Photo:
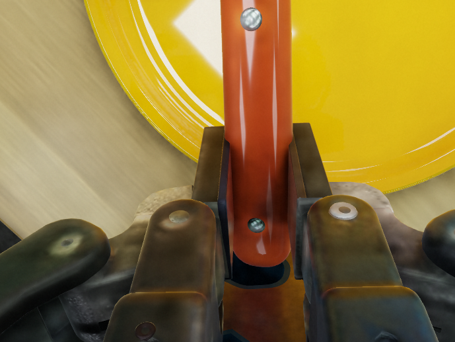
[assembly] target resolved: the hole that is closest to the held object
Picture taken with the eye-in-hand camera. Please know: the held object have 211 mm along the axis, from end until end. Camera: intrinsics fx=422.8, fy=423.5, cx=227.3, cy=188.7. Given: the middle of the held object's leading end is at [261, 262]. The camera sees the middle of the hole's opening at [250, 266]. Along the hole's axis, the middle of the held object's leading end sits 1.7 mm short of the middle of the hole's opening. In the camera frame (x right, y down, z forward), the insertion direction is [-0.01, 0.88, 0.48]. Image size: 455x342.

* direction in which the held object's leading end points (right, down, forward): [0.06, 0.88, 0.47]
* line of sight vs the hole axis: 51 degrees
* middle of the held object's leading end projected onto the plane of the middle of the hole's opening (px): [261, 266]
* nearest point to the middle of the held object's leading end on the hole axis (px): [250, 261]
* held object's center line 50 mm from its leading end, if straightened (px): [272, 92]

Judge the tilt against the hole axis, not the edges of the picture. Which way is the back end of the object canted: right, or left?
It's canted left.

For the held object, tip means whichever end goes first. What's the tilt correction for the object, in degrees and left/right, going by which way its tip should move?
4° left
